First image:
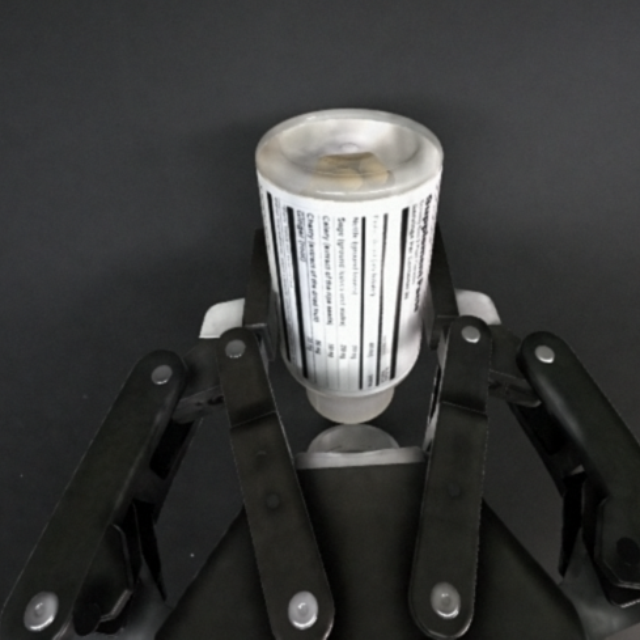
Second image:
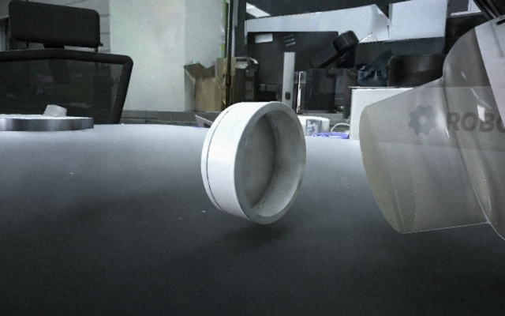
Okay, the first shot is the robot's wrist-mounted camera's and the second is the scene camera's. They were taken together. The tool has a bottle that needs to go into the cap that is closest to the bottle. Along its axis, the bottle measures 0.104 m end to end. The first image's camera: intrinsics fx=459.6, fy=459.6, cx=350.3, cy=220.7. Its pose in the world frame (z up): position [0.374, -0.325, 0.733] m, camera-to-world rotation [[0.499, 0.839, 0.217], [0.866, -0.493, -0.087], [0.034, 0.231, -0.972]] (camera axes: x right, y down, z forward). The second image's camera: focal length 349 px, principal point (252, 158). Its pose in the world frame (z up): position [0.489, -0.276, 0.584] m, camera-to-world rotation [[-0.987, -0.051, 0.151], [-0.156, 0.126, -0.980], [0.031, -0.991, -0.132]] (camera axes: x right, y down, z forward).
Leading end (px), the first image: (350, 382)
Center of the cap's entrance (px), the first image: (354, 454)
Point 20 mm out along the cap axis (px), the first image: (354, 413)
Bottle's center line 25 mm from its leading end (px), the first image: (350, 340)
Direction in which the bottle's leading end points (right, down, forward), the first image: [0.00, 0.82, 0.57]
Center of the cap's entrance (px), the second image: (275, 163)
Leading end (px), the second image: (389, 166)
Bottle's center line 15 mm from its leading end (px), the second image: (451, 151)
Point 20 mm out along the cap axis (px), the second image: (331, 171)
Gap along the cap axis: 35.9 mm
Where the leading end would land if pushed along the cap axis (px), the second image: (278, 153)
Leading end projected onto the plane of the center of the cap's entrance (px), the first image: (350, 460)
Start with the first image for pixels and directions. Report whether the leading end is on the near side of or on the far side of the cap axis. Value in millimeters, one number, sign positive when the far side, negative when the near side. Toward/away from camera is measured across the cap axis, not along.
-3.2
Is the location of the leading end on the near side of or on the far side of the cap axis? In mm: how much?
3.2 mm to the near side
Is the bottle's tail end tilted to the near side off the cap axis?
Yes
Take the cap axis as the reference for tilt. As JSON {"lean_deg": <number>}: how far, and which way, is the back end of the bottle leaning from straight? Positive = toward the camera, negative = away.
{"lean_deg": 21.2}
